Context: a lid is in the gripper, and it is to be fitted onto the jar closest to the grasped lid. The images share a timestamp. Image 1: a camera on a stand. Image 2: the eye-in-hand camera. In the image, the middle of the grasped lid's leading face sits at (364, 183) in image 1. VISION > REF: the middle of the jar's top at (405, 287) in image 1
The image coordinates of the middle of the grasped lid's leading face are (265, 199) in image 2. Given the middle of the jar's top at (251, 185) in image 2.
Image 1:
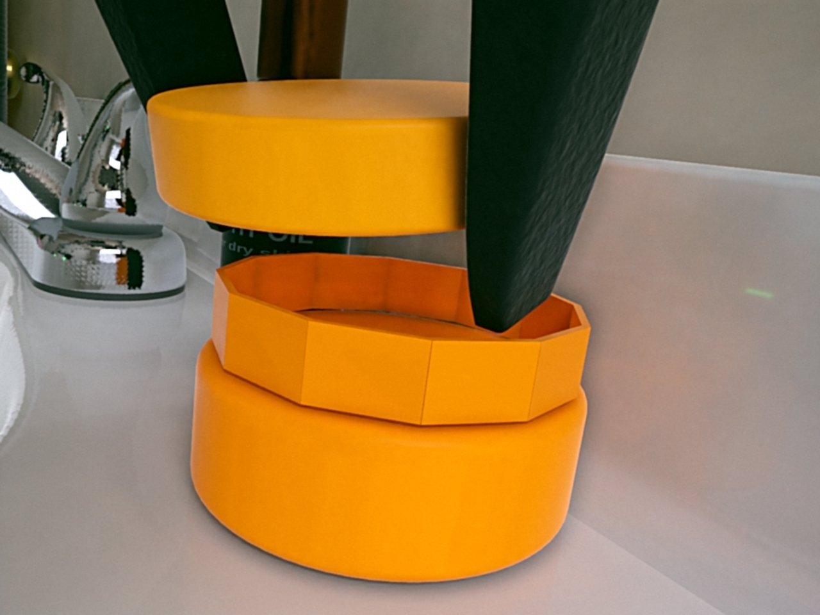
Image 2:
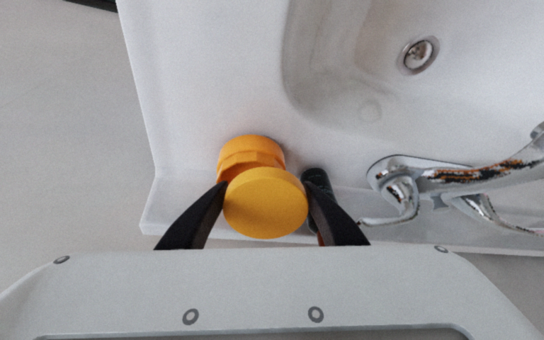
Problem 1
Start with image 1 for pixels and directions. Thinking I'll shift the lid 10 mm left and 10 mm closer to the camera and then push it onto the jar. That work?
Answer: No. That move goes the wrong way. Tilt the lid's back end 7° right and 9° farther from the camera, pivoting on its leading end. Move the lid 10 mm right and 10 mm closer to the camera. Then guide it straight on.
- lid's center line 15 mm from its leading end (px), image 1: (362, 100)
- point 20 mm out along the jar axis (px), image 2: (250, 202)
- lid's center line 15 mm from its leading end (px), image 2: (265, 211)
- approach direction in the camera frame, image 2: [-0.05, -0.71, 0.70]
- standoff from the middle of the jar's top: 17 mm
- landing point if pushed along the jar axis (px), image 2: (265, 185)
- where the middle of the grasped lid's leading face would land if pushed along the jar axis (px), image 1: (354, 271)

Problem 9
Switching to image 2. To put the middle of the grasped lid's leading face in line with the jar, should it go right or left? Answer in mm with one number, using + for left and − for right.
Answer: 14

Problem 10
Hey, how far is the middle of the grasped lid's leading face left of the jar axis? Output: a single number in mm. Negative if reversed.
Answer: -14
